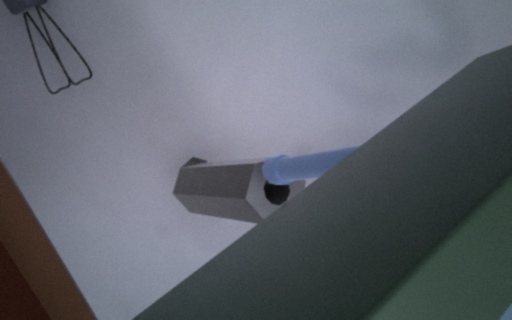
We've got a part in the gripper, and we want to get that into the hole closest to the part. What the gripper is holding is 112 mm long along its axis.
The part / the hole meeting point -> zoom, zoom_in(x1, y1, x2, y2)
zoom_in(240, 110, 380, 250)
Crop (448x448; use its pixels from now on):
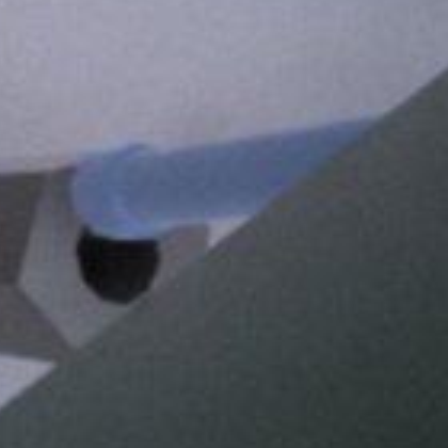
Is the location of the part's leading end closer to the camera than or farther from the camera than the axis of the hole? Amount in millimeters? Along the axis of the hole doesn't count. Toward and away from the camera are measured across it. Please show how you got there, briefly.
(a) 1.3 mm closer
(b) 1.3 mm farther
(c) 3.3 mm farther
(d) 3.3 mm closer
Leading end at (106, 194), hole at (117, 256)
Gap along the axis ≈ 4.2 mm
Pushed straight in, it lands at (82, 195)
Its miss has a component of 34.8 px closer to the camera
Scale that way ≈ 10.61 px/mm
Offset = 34.8 / 10.61 = 3.3 mm
=> d
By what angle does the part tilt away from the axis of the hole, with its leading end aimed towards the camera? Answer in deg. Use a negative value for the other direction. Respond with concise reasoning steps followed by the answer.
If it were straight, the part would be seen about 28° from end-on
It's seen about 23° from end-on
Its rear end leans 28 - 23 = 5° closer to the camera, so its leading end points farther from the camera
=> -5
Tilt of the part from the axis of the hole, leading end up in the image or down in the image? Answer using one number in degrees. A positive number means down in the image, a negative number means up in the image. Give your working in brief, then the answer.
Leading end at (106, 194)
30 mm back along its center line: (290, 173)
If it were straight, that would be at (327, 187)
The difference has a component of 13.4 px up in the image
At about 15.55 px/mm, that's 13.4 / 15.55 = 0.9 mm
Its rear end leans asin(0.9 / 30) = 2° that way, so its leading end points down in the image
=> 2
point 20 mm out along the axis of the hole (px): (249, 260)
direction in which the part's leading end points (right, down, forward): [-0.36, 0.07, 0.93]
